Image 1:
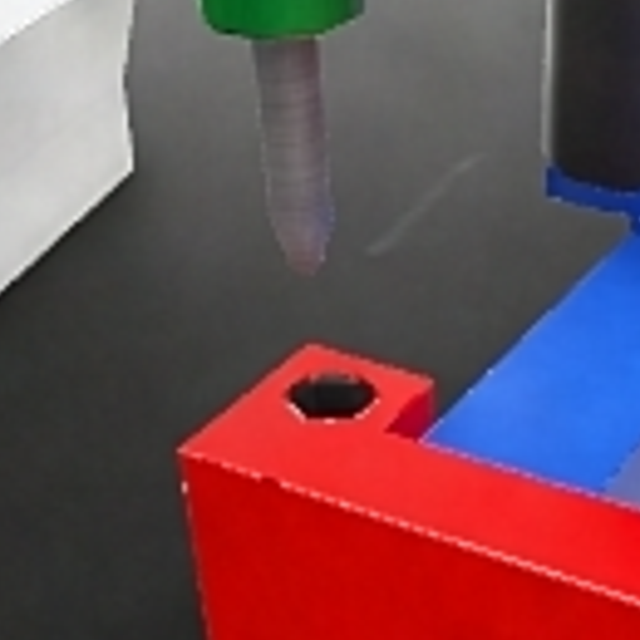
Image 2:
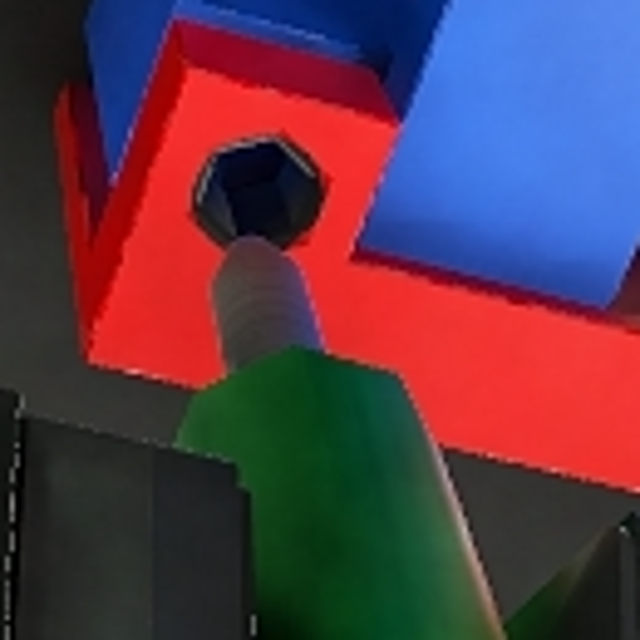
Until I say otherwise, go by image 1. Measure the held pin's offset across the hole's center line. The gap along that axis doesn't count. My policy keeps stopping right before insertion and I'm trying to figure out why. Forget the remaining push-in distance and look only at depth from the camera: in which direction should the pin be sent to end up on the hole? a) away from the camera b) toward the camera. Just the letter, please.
b
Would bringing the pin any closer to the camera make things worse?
No
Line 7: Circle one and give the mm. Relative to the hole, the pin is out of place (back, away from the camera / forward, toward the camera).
Back, away from the camera, 3.0 mm
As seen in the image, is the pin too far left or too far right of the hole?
Too far left
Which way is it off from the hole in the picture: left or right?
Left
